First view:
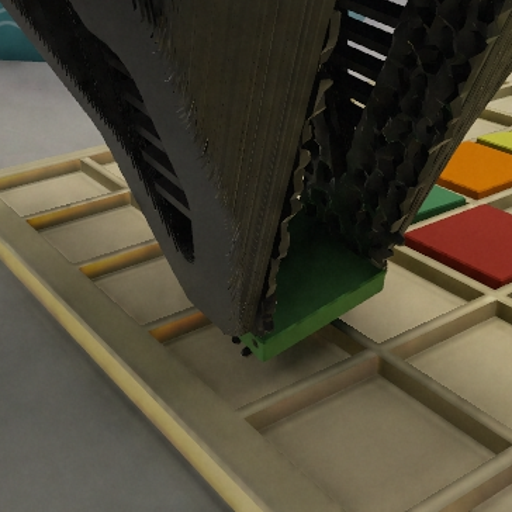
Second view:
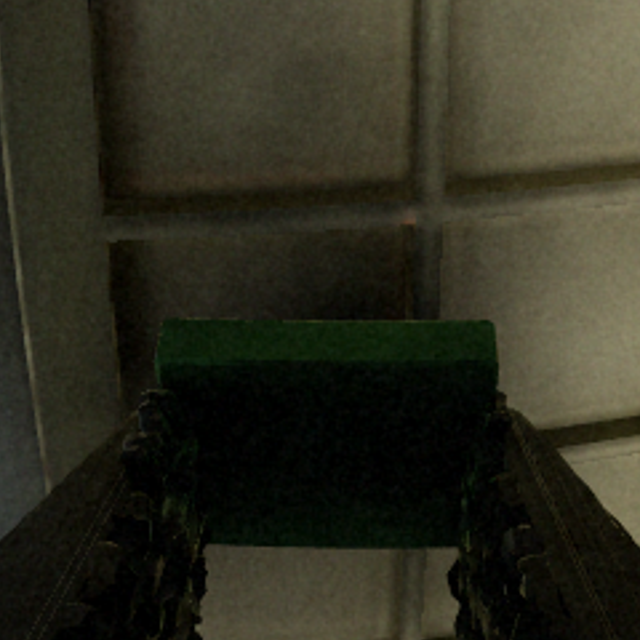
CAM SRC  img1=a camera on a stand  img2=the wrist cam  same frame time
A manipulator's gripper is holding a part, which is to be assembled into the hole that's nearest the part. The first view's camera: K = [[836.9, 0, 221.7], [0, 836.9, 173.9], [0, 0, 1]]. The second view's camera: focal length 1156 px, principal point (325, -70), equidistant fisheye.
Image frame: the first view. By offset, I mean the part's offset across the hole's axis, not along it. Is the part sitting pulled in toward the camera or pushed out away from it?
Pushed out away from the camera, 3 mm.
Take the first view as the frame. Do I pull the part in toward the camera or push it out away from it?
Pull it in toward the camera, 3 mm.
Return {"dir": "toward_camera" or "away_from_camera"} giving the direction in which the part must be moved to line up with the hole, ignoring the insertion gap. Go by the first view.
{"dir": "toward_camera"}
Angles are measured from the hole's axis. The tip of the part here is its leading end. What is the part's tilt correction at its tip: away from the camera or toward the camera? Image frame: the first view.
The tip needs 18° toward the camera.
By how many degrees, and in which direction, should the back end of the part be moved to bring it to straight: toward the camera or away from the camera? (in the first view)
18°, away from the camera
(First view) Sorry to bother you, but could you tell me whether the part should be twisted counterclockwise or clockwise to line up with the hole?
Clockwise
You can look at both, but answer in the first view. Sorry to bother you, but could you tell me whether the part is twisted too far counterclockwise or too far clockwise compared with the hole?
Counterclockwise
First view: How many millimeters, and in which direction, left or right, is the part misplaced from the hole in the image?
4 mm, right
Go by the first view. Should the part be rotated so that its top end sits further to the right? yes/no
no
